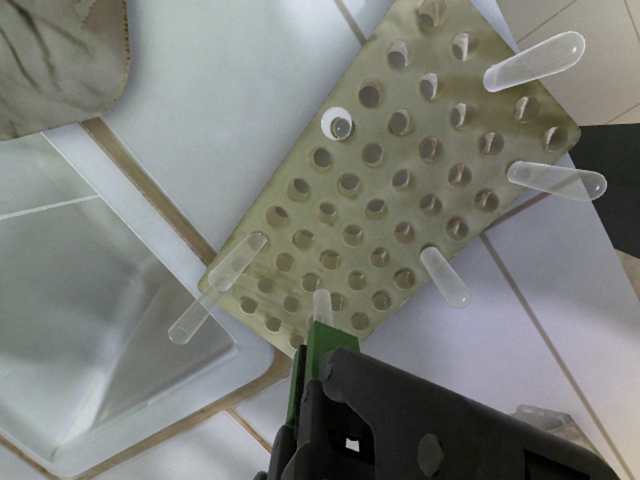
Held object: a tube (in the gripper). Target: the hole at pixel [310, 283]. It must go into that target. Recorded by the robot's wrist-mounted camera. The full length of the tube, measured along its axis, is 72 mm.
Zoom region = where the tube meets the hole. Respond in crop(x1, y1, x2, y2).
crop(280, 260, 380, 360)
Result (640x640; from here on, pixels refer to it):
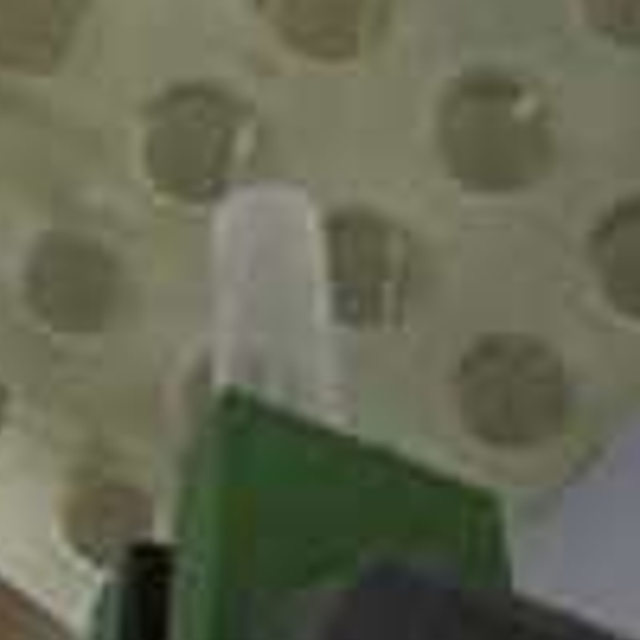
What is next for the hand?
Swing the tube's rear end 7.0° to the left, pivoting on its leading end. Move the tube 8 mm to the left and 6 mm nearer to the camera. Then push it straight in.
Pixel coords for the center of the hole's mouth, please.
(198, 152)
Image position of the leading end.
(266, 230)
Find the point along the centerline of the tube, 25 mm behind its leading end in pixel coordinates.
(276, 380)
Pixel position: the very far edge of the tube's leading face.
(255, 278)
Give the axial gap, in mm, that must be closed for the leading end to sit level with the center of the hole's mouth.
1 mm
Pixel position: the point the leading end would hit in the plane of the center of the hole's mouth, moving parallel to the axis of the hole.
(267, 224)
